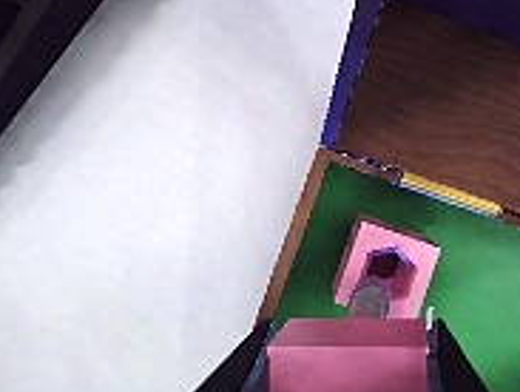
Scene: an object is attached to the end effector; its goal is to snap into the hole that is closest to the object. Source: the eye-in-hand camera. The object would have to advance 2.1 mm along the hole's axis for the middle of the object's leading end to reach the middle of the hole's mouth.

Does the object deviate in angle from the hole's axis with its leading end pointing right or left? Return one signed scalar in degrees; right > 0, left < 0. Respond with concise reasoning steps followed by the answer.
Leading end at (371, 294)
50 mm back along its center line: (354, 354)
If it were straight, that would be at (391, 356)
The difference has a component of 37.2 px left
At about 4.86 px/mm, that's 37.2 / 4.86 = 7.7 mm
Its back end leans asin(7.7 / 50) = 9° that way, so its leading end points right
Answer: +9
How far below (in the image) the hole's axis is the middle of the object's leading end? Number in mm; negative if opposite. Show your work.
Leading end at (371, 294), hole at (388, 275)
Gap along the axis ≈ 2.1 mm
Pushed straight in, it lands at (371, 292)
Its miss has a component of 17.3 px down in the image
Scale that way ≈ 3.29 px/mm
Offset = 17.3 / 3.29 = 5.3 mm
Answer: +5.3
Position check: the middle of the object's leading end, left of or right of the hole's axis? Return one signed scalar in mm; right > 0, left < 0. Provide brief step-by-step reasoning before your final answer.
Leading end at (371, 294), hole at (388, 275)
Gap along the axis ≈ 2.1 mm
Pushed straight in, it lands at (371, 292)
Its miss has a component of 16.8 px left
Scale that way ≈ 3.26 px/mm
Offset = 16.8 / 3.26 = 5.2 mm
Answer: -5.2
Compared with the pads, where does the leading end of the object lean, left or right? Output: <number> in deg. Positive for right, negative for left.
0
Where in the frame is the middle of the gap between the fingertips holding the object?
(354, 338)
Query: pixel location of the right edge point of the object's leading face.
(390, 294)
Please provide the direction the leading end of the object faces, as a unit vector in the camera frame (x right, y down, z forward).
[0.05, 0.03, 1.00]
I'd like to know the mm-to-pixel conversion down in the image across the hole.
3.3
